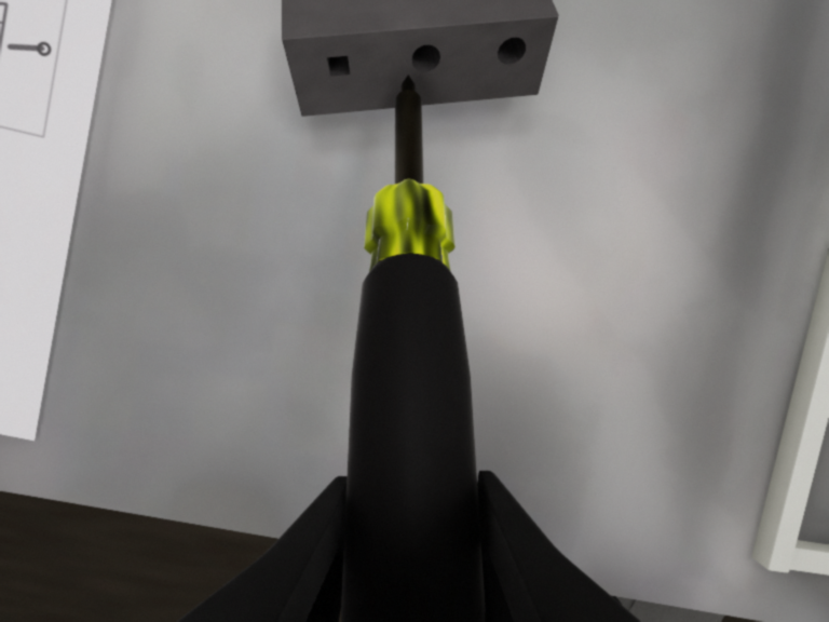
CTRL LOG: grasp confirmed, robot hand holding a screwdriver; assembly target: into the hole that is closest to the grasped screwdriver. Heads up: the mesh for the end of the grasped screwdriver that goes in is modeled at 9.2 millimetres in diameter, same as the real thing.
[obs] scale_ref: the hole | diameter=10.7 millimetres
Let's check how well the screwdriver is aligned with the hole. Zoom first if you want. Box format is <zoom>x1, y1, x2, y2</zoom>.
<zoom>340, 20, 480, 160</zoom>
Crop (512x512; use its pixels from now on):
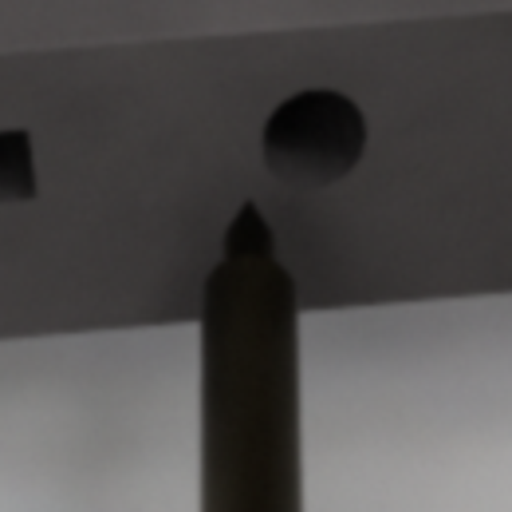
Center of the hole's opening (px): (314, 140)
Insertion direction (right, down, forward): [-0.13, -0.88, 0.46]
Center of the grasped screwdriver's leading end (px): (248, 198)
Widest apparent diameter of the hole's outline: 108 px
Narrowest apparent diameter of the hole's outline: 94 px
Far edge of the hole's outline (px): (322, 187)
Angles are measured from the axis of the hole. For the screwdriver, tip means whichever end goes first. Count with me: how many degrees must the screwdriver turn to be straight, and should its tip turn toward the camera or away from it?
3 degrees, toward the camera.
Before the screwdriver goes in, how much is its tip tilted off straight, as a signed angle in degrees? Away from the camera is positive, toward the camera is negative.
+3°
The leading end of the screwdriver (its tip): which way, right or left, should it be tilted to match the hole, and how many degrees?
Left, 6°
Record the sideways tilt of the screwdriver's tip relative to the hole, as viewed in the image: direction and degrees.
Right, 6°
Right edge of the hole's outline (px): (366, 126)
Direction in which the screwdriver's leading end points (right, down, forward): [-0.01, -0.87, 0.49]
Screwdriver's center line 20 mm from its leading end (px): (249, 333)
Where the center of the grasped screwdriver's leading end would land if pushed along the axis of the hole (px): (241, 161)
